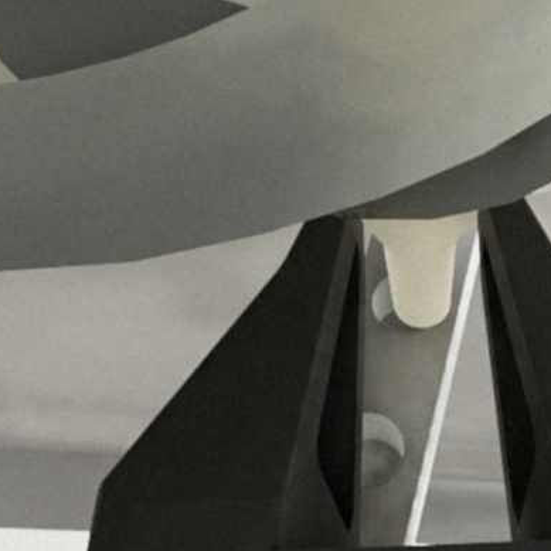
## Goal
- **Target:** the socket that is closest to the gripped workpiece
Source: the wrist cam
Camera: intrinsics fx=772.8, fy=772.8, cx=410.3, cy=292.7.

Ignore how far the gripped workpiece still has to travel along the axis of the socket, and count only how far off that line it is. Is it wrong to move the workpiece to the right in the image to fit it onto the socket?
Yes
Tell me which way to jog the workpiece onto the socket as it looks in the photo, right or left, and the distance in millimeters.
Left, 3.4 millimeters
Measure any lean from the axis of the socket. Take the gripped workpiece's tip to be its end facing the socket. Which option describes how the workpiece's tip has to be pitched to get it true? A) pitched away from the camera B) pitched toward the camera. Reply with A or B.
A
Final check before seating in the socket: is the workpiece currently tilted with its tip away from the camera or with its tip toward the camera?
It is tilted with its tip 4° toward the camera.
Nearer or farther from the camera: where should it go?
farther
